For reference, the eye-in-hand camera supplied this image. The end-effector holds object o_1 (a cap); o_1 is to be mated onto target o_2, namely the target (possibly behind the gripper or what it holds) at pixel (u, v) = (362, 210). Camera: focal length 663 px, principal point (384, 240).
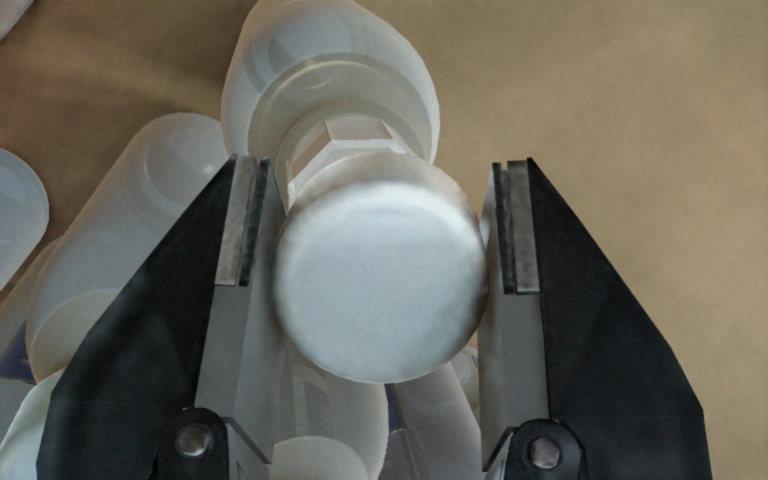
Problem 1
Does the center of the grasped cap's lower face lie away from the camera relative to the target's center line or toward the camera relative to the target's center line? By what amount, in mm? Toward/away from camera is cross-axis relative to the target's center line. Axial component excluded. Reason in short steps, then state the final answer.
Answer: Leading end at (382, 246), target at (362, 210)
Gap along the axis ≈ 8.9 mm
Pushed straight on, it lands at (374, 226)
Its miss has a component of 19.1 px away from the camera
Scale that way ≈ 5.25 px/mm
Offset = 19.1 / 5.25 = 3.6 mm
Answer: 3.6 mm away
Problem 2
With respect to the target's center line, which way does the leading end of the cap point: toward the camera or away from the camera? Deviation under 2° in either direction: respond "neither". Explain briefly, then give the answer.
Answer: Leading end at (382, 246)
10 mm back along its center line: (379, 270)
If it were straight, that would be at (392, 273)
The difference has a component of 6.6 px toward the camera
At about 5.87 px/mm, that's 6.6 / 5.87 = 1.1 mm
Its back end leans asin(1.1 / 10) = 6° that way, so its leading end points away from the camera
Answer: Away
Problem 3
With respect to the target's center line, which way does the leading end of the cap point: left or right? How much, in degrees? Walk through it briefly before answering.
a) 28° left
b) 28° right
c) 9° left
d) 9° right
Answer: Leading end at (382, 246)
10 mm back along its center line: (379, 270)
If it were straight, that would be at (392, 273)
The difference has a component of 10.9 px left
At about 6.64 px/mm, that's 10.9 / 6.64 = 1.6 mm
Its back end leans asin(1.6 / 10) = 9° that way, so its leading end points right
Answer: d
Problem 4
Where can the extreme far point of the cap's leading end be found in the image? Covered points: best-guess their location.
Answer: (411, 330)
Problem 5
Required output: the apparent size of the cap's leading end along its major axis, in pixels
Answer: 197
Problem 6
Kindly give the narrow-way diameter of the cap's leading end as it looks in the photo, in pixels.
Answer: 182
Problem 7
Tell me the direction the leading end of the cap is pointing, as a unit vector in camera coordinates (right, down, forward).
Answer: [0.03, -0.35, 0.94]
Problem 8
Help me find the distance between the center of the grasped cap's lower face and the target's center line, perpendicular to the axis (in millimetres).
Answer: 3.8
